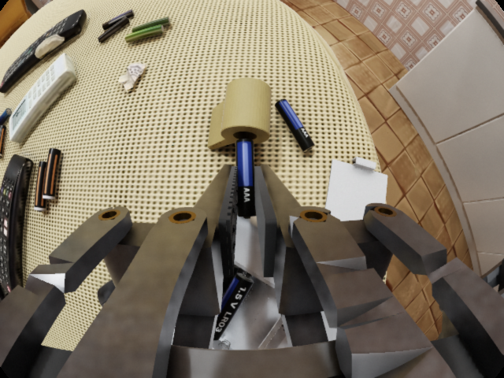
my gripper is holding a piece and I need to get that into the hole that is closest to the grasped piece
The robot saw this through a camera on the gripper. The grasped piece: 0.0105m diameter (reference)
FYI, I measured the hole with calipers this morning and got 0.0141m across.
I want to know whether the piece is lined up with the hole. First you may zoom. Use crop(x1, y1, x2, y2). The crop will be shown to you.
crop(180, 110, 300, 230)
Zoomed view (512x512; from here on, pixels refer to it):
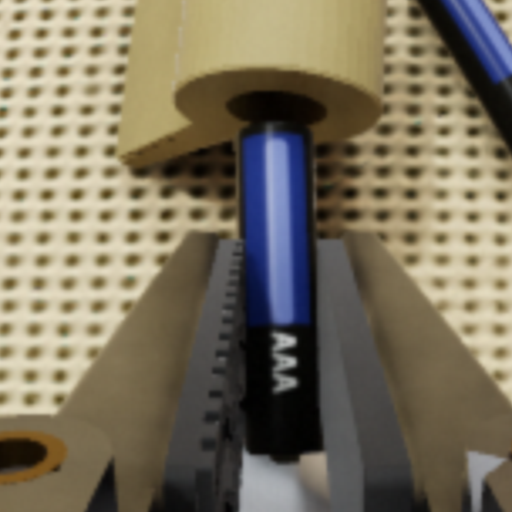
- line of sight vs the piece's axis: 69°
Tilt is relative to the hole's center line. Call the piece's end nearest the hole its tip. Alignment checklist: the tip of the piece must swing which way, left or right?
right
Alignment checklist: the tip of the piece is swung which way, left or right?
left
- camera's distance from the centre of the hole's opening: 12.8 cm
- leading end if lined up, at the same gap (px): (274, 137)
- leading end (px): (274, 131)
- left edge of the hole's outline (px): (225, 106)
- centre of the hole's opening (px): (276, 110)
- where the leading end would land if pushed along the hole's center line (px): (276, 103)
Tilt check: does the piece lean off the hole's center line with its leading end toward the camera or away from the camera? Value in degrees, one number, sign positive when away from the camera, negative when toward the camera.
+1
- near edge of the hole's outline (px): (278, 90)
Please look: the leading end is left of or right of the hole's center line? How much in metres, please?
left, 0.0001 m
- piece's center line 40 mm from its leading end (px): (283, 430)
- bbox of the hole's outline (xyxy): [225, 90, 327, 127]
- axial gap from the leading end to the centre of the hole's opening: 0.0041 m
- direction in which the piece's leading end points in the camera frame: [-0.04, -0.99, 0.13]
